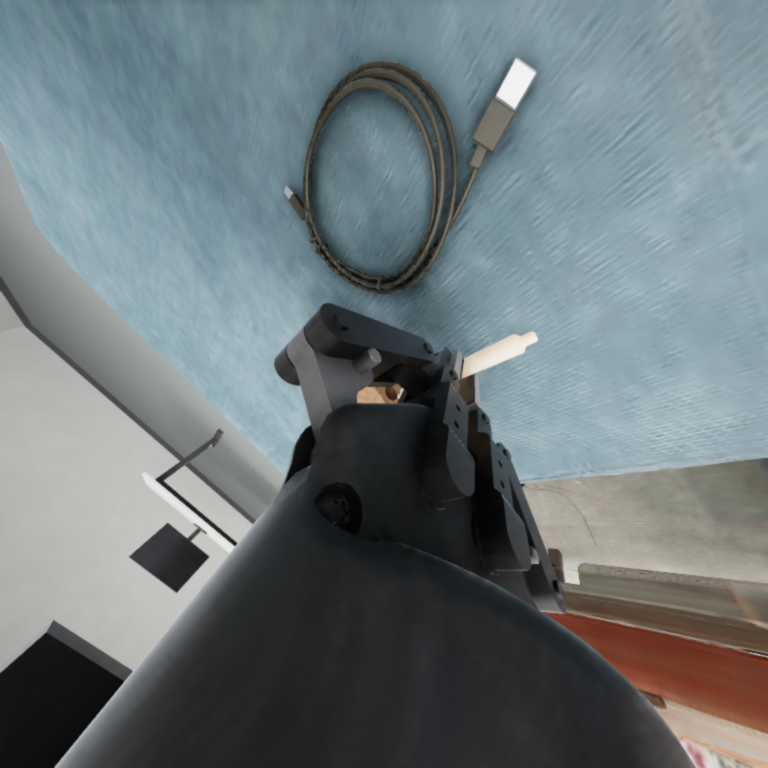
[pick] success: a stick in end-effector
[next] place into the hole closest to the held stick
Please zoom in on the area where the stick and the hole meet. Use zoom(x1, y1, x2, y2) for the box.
zoom(350, 350, 450, 450)
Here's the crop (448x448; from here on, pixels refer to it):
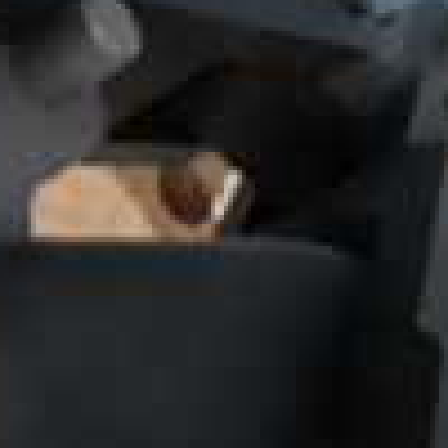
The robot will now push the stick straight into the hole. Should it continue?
No. Swing the stick's back end 2° up in the image and 3° away from the camera, pivoting on its leading end. Move the stick 5.8 mm up in the image and 2.9 mm towards the camera. Then slide it straight in.
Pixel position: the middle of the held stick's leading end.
(220, 212)
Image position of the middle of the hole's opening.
(184, 193)
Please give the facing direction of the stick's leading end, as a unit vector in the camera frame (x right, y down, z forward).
[-0.63, 0.35, 0.69]
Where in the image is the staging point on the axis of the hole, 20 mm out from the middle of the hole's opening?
(266, 148)
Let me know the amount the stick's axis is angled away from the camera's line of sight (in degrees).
48°
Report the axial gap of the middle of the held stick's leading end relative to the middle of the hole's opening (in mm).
2.7 mm
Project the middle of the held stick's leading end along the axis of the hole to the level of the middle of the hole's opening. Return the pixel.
(209, 217)
